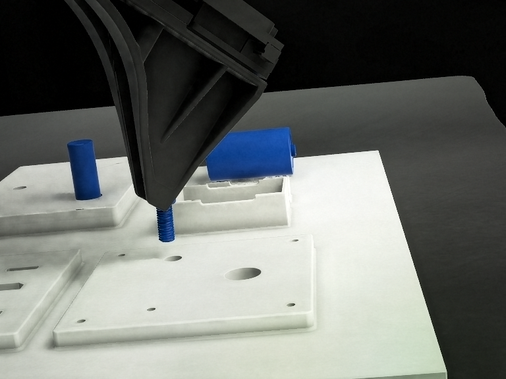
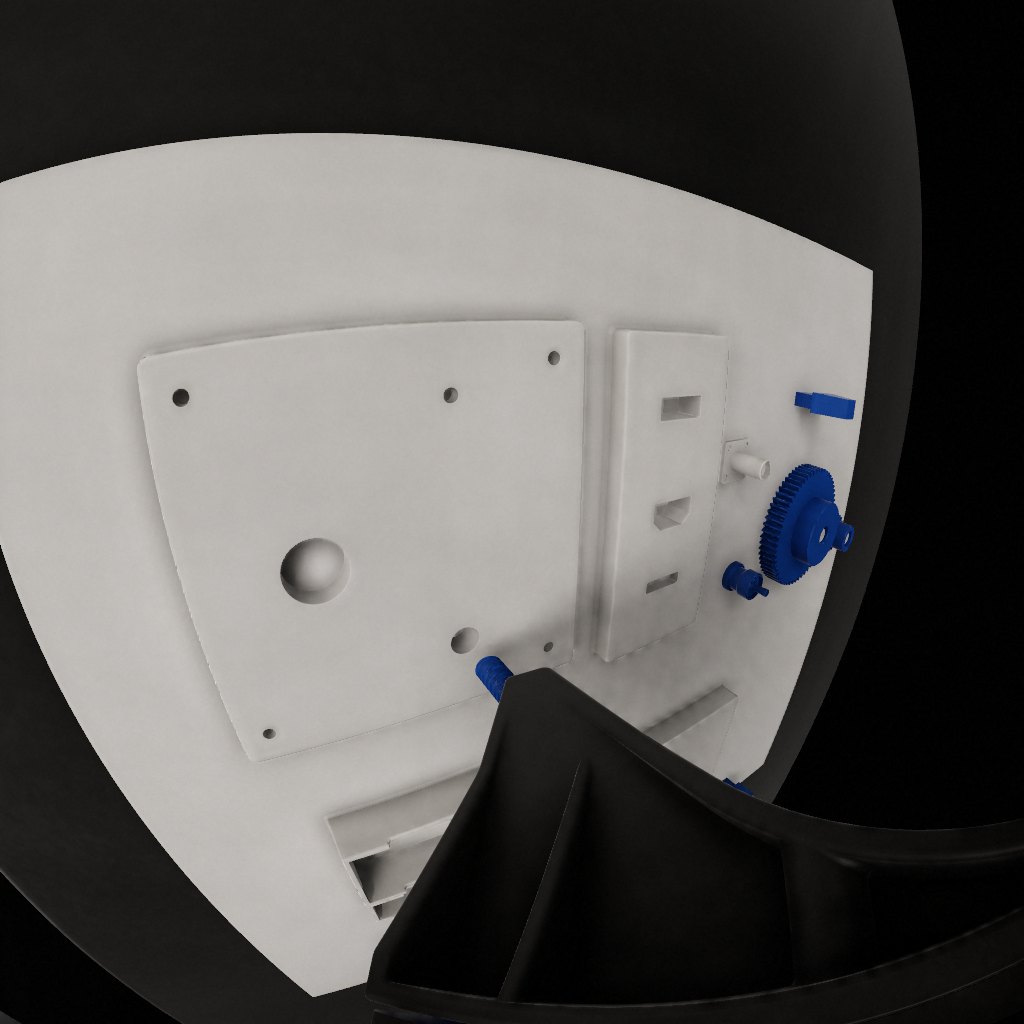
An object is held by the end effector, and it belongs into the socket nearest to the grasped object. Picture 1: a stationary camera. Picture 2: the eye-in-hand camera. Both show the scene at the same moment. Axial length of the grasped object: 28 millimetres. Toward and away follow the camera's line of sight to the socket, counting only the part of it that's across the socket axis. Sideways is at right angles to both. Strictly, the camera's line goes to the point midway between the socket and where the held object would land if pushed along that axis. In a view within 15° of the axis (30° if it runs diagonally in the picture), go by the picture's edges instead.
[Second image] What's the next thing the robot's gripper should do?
Swing the object's rear end 7 degrees away from the viewer, pivoting on its leading end. Move the object 5.3 mm toward the viewer. Then push it straight in.
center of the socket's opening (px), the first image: (172, 258)
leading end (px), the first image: (166, 239)
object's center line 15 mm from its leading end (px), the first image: (164, 212)
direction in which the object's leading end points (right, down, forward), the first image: [0.05, 0.94, 0.34]
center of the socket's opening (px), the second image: (465, 640)
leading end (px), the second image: (488, 667)
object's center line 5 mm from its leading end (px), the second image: (495, 675)
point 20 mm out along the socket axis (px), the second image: (498, 679)
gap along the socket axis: 8.8 mm
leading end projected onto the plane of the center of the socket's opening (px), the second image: (474, 651)
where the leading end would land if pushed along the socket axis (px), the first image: (169, 255)

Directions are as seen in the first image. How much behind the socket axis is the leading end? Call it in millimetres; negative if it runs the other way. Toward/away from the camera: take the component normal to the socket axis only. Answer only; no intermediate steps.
+5.0

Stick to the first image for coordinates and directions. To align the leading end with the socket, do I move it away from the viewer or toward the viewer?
toward
